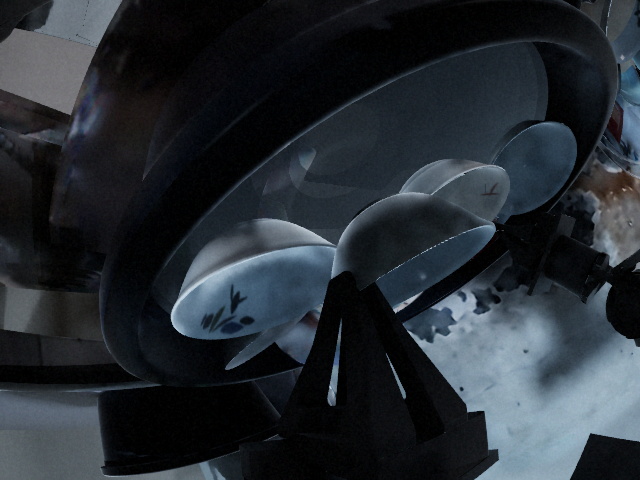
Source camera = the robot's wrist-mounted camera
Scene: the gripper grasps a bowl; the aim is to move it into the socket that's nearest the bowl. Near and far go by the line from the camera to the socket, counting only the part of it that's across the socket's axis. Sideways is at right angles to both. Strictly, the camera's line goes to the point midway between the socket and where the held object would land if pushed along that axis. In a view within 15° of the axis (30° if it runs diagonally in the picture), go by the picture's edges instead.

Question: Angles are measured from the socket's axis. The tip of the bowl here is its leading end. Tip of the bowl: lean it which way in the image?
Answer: Left
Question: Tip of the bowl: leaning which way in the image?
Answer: Right
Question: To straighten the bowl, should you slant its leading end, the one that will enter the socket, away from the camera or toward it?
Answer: away
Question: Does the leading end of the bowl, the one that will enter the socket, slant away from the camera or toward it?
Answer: toward
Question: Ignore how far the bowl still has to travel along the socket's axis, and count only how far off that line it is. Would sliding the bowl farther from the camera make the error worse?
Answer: Yes
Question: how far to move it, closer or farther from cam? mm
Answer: closer, 8.2 mm
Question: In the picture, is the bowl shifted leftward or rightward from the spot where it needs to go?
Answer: It's shifted leftward.
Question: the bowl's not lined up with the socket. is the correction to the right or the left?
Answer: to the right
